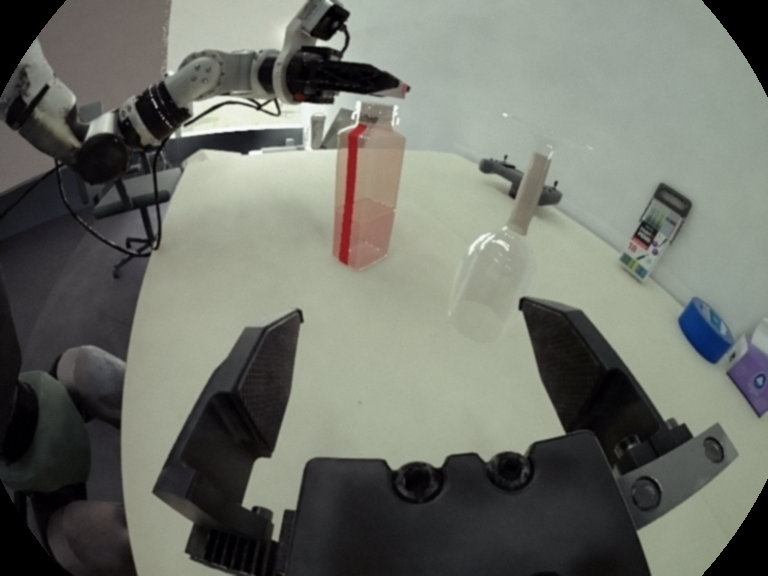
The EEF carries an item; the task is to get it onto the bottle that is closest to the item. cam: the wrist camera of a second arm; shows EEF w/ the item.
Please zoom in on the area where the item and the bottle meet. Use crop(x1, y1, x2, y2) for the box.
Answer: crop(330, 40, 430, 140)
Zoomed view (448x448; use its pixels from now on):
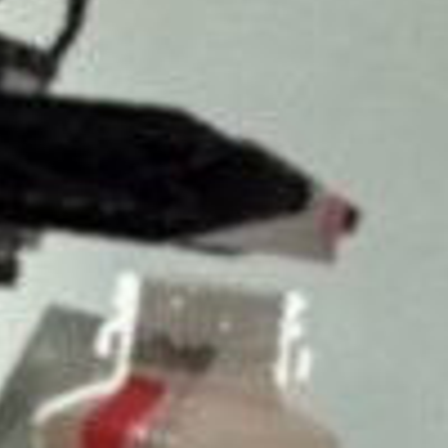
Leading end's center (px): [237, 249]
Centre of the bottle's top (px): [213, 284]
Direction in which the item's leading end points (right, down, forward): [-0.16, 0.78, 0.60]
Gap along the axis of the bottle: 7.7 mm
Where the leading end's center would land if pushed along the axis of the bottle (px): [232, 284]

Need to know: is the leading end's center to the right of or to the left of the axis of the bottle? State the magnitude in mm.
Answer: 3.7 mm right

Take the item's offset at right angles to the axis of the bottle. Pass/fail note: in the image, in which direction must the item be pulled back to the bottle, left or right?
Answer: Left

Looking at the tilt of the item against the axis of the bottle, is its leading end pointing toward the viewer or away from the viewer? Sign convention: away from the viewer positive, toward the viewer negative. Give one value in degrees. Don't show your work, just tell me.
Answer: -1
